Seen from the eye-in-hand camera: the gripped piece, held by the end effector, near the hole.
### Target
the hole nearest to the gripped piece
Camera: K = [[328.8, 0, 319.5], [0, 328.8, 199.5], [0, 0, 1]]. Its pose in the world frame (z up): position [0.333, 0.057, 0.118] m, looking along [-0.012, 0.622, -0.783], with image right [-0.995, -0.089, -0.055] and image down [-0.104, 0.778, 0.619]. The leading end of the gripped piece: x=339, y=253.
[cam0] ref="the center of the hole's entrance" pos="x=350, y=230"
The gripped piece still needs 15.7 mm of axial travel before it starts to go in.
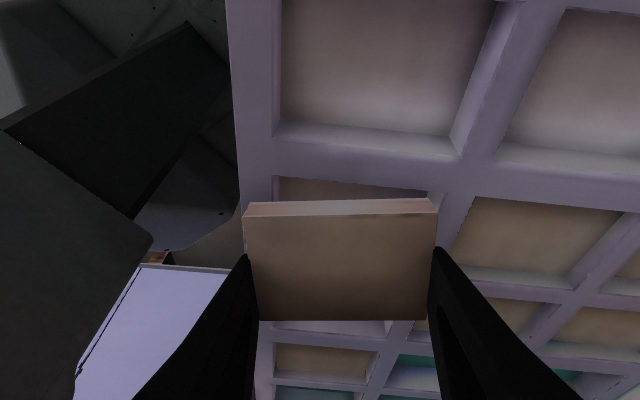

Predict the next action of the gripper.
Swing the gripped piece's back end 13° to the far side, pivoting on its leading end. Turn it 9° clockwise, as seen from its back end. Move the gripped piece 0.004 m right and 0.005 m to the far side. Then push it straight in.
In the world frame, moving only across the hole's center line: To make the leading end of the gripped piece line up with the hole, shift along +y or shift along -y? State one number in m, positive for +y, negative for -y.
0.004
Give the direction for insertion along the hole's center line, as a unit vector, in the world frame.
[0.00, 0.00, -1.00]
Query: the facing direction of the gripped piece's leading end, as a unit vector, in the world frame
[-0.01, 0.23, -0.97]
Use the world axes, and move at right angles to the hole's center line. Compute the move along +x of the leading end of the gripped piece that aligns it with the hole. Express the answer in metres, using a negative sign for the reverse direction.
-0.004
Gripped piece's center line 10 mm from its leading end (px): x=339, y=273
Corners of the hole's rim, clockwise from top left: x=272, y=175, x=446, y=193, x=412, y=274, x=272, y=260
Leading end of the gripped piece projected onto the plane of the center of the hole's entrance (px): x=339, y=220
